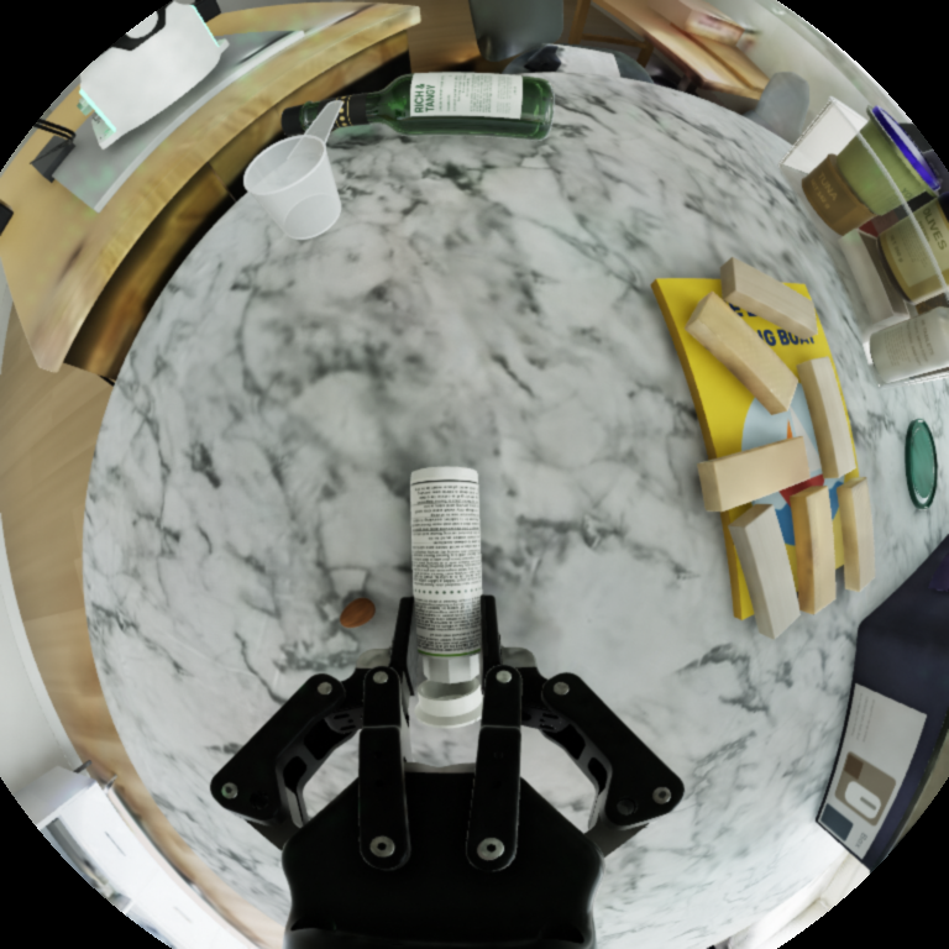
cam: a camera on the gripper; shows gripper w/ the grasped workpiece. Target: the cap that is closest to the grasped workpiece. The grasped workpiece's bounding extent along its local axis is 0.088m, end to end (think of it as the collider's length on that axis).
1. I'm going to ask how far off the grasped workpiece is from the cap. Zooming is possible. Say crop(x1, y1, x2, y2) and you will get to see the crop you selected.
crop(320, 440, 650, 770)
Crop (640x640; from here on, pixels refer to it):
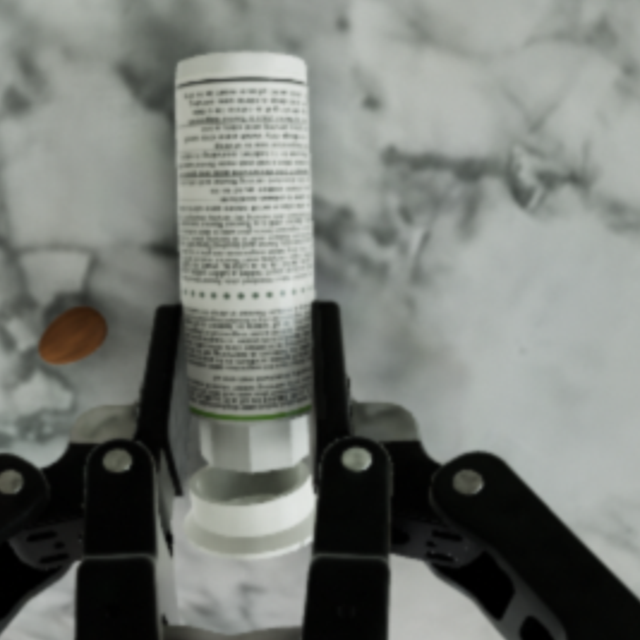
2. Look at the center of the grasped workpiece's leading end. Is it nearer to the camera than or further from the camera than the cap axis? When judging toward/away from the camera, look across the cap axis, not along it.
Nearer
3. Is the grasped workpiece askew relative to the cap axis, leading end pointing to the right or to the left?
Left
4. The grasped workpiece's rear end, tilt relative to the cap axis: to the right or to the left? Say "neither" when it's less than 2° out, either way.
Right
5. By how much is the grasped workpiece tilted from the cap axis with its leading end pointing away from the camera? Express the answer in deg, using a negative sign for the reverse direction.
-4.2
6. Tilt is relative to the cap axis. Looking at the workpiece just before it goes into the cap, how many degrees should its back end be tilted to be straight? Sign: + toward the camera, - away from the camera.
+4.2°
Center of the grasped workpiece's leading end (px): (254, 454)
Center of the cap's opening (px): (249, 477)
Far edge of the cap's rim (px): (246, 456)
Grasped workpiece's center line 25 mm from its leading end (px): (249, 348)
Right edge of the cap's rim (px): (302, 470)
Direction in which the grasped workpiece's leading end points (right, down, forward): [0.03, 0.99, -0.16]
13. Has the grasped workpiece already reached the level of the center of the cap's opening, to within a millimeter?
No
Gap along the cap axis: 10 mm
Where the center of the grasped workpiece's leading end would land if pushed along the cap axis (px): (260, 492)
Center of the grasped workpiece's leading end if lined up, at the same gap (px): (243, 441)
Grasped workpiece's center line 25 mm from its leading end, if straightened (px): (240, 351)
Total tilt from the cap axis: 6.4°
